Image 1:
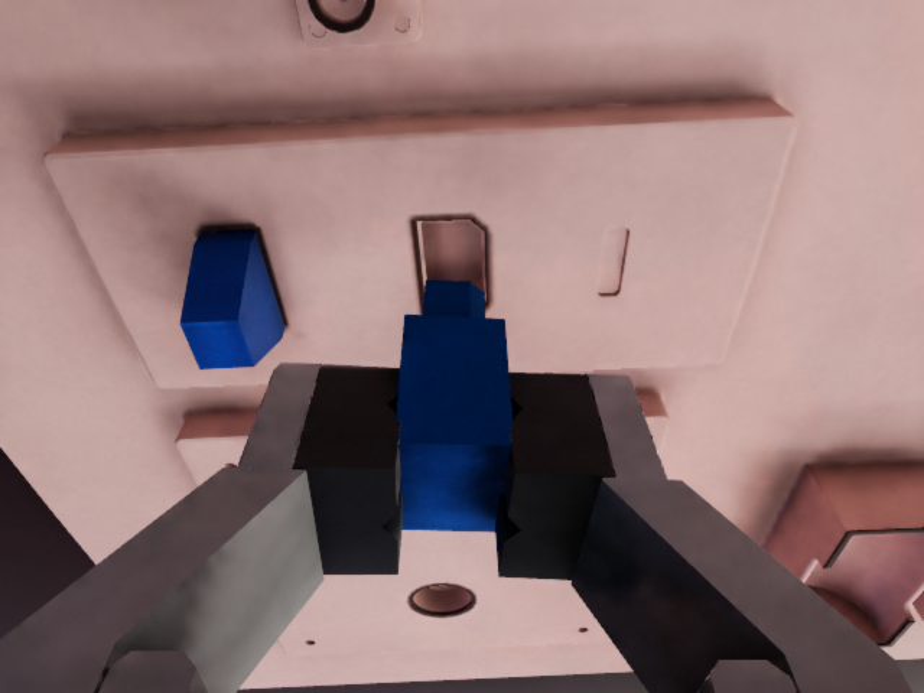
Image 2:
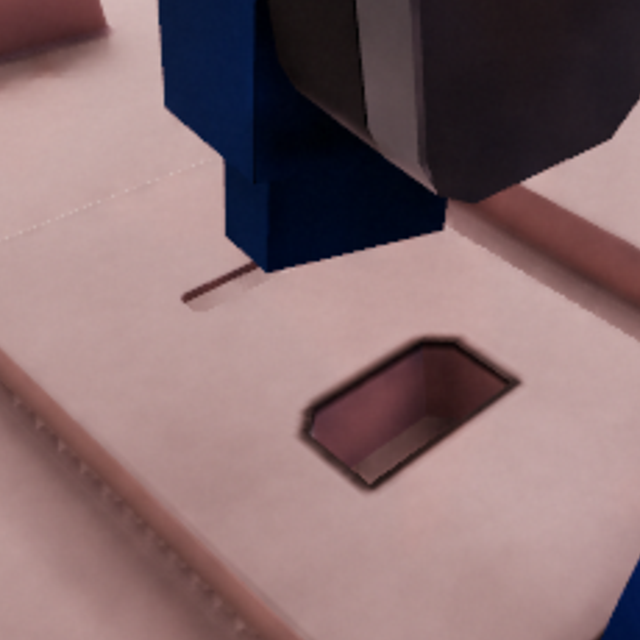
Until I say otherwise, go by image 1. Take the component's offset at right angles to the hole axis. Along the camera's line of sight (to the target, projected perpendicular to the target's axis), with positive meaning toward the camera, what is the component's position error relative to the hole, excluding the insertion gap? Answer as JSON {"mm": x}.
{"mm": 6.7}
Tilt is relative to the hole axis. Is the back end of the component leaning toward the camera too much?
No
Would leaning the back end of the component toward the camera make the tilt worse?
No
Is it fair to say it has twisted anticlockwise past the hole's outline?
No
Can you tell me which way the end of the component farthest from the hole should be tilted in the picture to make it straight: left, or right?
Right
